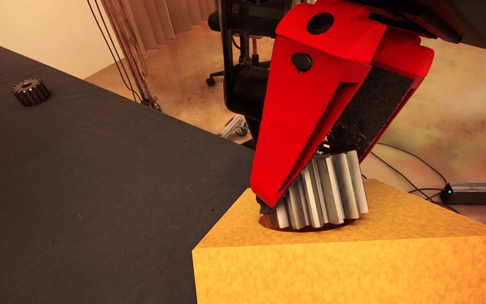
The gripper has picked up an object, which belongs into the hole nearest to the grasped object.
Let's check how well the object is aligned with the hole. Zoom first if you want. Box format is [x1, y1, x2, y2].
[200, 64, 440, 304]
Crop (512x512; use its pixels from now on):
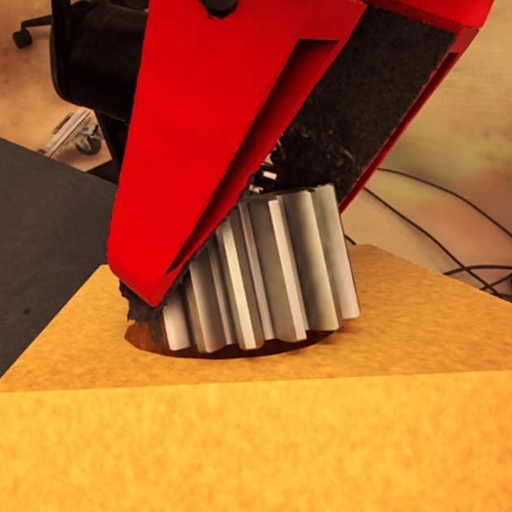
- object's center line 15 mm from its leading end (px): x=237, y=250

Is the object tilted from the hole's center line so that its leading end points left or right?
right

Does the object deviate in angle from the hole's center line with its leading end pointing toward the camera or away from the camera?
toward

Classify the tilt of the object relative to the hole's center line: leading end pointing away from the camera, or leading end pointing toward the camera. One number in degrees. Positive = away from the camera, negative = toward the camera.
-1.8
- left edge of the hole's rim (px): x=125, y=330

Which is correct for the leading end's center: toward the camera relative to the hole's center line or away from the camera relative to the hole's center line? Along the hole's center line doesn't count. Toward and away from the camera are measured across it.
toward

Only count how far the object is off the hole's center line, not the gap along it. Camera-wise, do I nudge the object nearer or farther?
farther

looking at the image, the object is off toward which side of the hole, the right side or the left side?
the right side

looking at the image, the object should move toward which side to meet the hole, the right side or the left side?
the left side
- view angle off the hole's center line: 74.8 degrees
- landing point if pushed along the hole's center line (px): x=253, y=332
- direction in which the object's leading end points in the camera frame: [0.20, 0.98, -0.04]
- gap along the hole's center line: 2.4 mm
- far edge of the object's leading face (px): x=248, y=301
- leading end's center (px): x=252, y=321
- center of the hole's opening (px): x=225, y=326
